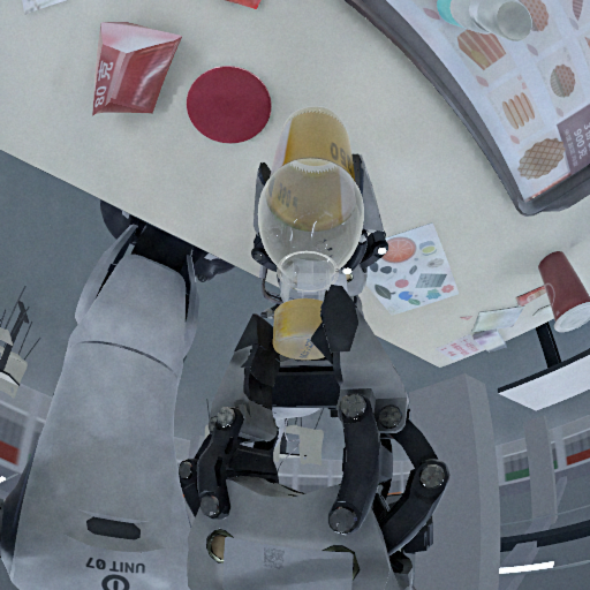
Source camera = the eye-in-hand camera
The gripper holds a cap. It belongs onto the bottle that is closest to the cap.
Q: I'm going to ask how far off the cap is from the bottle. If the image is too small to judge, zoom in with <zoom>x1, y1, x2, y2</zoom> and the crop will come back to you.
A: <zoom>260, 270, 380, 390</zoom>
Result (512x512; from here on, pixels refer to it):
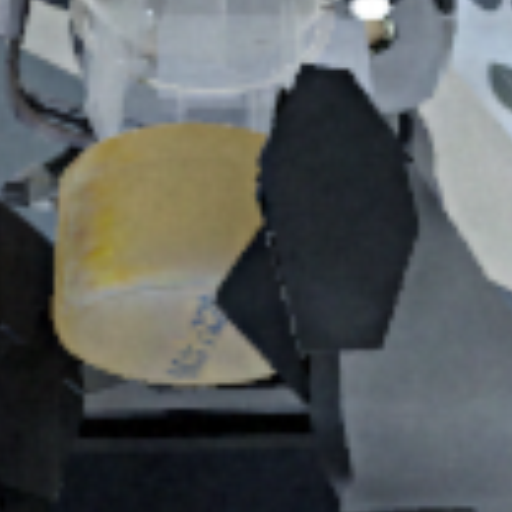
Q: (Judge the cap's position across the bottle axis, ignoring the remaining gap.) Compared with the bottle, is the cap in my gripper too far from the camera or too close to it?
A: It's too far from the camera.
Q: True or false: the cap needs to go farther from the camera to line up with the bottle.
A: False
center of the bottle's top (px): (196, 129)
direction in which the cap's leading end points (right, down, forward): [0.03, -0.83, 0.55]
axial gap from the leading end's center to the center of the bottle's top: 5.4 mm
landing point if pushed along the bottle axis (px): (196, 151)
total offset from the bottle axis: 4.3 mm
